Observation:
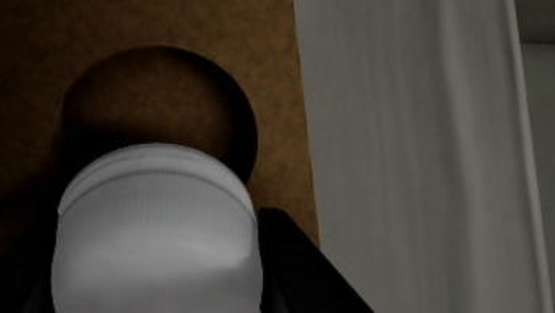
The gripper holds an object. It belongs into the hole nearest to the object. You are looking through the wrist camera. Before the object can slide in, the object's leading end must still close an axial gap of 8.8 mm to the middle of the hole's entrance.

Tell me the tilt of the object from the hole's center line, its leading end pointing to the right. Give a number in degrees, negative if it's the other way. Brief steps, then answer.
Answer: Leading end at (156, 224)
10 mm back along its center line: (155, 271)
If it were straight, that would be at (155, 262)
The difference has a component of 0.4 px to the right
At about 6.69 px/mm, that's 0.4 / 6.69 = 0.1 mm
Its tail end leans asin(0.1 / 10) = 1° that way, so its leading end points to the left
Final answer: -1
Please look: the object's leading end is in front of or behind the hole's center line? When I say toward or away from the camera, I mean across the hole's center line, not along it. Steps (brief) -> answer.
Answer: Leading end at (156, 224), hole at (155, 144)
Gap along the axis ≈ 8.8 mm
Pushed straight in, it lands at (156, 196)
Its miss has a component of 51.8 px away from the viewer
Scale that way ≈ 5.15 px/mm
Offset = 51.8 / 5.15 = 10.1 mm
Final answer: behind
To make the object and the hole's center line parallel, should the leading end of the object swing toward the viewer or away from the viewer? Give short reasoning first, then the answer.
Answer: If it were straight, the object would be seen about 32° from end-on
It's seen about 42° from end-on
Its tail end leans 42 - 32 = 10° away from the viewer, so its leading end points toward the viewer
Final answer: away
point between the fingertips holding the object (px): (155, 247)
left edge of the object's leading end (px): (57, 224)
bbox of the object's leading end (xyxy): [56, 142, 253, 296]
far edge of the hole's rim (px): (154, 235)
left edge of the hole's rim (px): (51, 144)
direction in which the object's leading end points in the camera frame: [-0.03, -0.41, 0.91]
